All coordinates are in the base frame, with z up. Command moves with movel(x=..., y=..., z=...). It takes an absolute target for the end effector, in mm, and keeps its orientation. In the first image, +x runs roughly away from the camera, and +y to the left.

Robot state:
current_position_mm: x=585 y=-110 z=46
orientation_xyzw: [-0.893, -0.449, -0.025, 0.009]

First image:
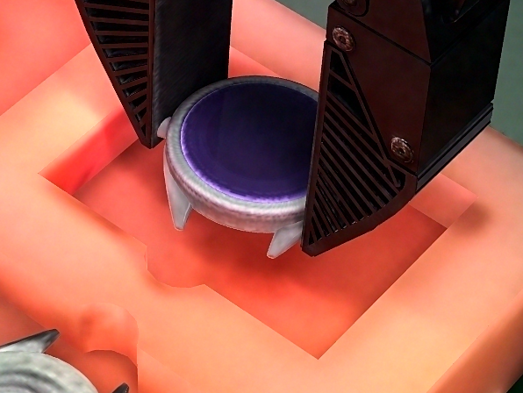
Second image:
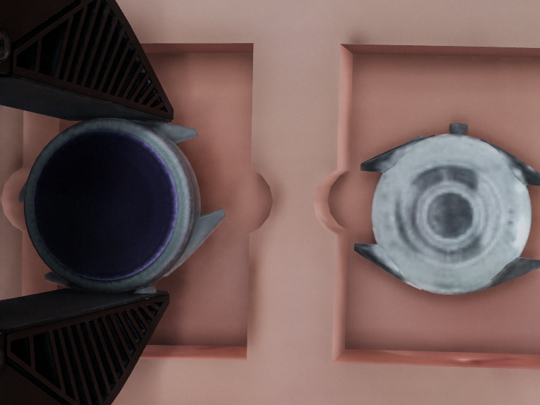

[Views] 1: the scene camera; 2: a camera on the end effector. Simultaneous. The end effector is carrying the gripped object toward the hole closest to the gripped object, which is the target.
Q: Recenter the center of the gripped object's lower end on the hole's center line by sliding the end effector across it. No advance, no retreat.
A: movel(x=584, y=-110, z=46)

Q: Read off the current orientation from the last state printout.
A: [-0.893, -0.449, -0.025, 0.009]
